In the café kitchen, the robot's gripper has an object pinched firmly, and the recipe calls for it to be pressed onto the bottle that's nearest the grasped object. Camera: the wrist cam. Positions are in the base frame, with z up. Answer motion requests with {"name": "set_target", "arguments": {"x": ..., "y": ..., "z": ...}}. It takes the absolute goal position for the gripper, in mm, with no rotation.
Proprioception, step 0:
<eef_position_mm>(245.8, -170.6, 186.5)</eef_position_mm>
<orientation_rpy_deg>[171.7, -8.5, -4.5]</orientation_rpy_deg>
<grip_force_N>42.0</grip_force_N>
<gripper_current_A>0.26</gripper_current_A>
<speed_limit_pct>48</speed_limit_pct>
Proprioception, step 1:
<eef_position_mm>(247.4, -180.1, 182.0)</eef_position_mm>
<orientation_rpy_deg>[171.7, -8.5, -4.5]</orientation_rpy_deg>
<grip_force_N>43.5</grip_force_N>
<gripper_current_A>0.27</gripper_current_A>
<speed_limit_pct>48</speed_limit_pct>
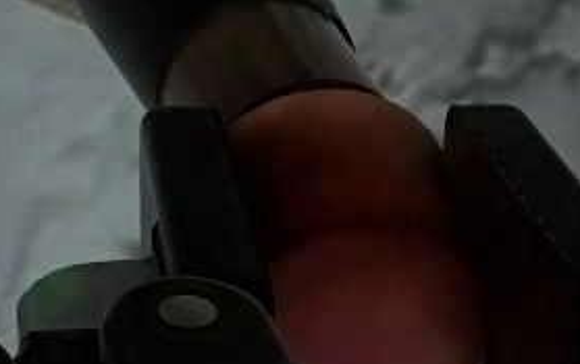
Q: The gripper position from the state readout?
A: (247.4, -180.1, 182.0)

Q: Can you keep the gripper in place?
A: {"name": "set_target", "arguments": {"x": 247.4, "y": -180.1, "z": 182.0}}

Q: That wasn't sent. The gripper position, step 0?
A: (245.8, -170.6, 186.5)
